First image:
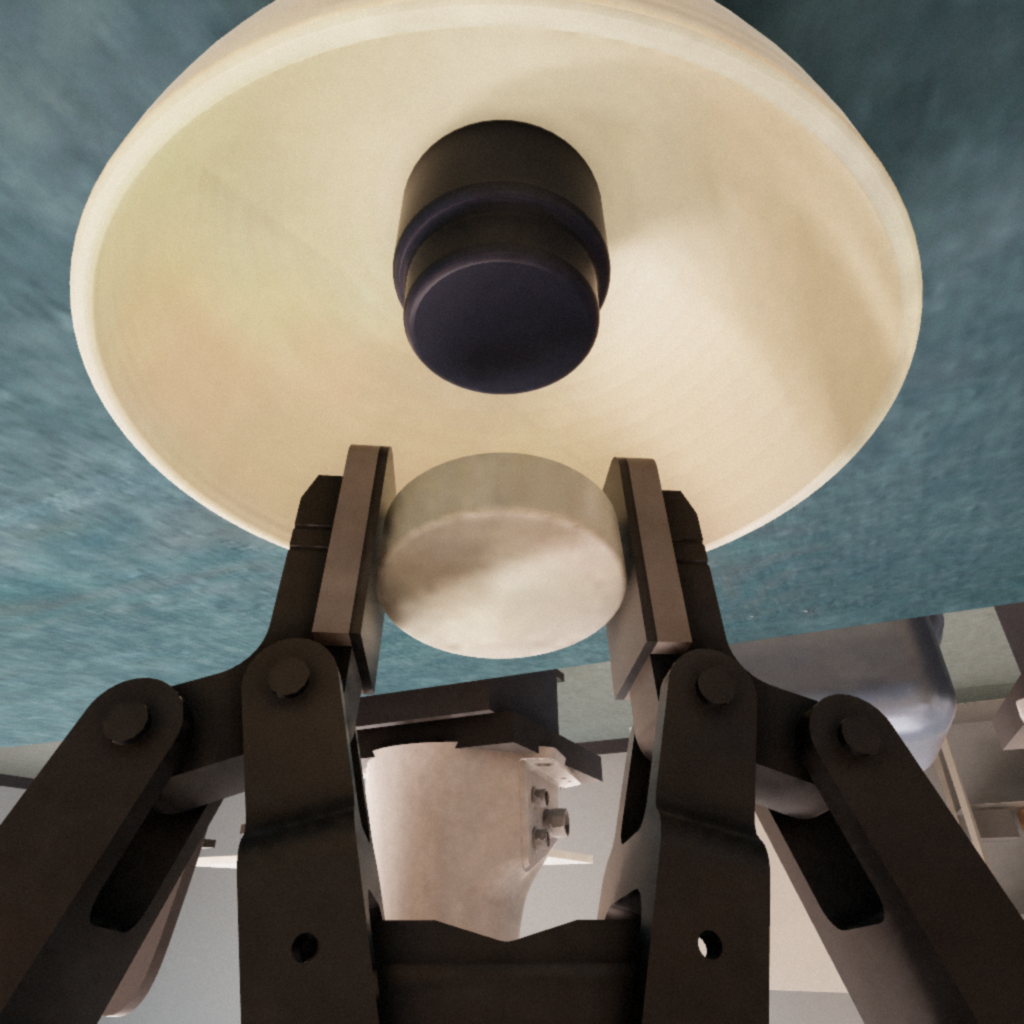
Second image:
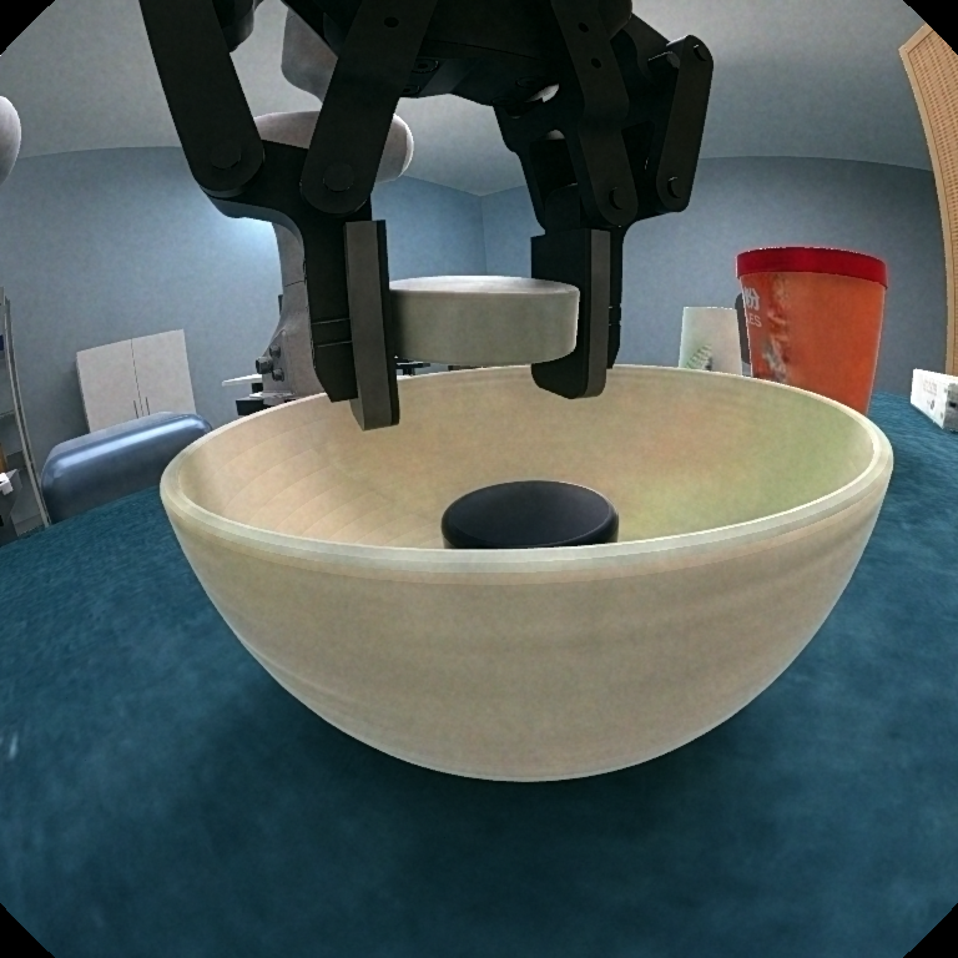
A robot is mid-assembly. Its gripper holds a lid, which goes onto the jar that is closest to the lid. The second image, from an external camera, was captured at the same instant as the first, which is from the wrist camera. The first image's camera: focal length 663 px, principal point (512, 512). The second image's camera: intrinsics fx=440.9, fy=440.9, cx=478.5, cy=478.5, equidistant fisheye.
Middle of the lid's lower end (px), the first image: (501, 536)
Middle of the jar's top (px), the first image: (501, 334)
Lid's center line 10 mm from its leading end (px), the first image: (501, 583)
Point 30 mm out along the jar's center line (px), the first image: (501, 477)
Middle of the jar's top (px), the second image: (529, 507)
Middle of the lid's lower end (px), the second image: (477, 341)
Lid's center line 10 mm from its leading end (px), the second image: (478, 293)
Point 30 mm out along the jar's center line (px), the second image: (521, 347)
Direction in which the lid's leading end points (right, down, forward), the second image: [-0.01, 0.86, 0.50]
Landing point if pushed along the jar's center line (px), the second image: (488, 484)
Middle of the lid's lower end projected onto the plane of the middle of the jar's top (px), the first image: (501, 396)
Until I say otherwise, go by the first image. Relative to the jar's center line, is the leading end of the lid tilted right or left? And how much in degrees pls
Left, 1°
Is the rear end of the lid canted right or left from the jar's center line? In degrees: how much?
Right, 1°
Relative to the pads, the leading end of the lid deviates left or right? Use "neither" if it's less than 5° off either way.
neither
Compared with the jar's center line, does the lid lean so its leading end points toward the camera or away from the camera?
Away
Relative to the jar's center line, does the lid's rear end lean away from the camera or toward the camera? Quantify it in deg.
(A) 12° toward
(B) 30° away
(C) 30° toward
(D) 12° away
A
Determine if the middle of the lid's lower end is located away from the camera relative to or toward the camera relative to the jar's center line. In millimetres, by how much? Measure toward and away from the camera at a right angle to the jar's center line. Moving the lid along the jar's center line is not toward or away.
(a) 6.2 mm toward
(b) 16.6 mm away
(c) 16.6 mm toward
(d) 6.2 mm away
b
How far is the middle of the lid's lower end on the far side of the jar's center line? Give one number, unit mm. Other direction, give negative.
16.6
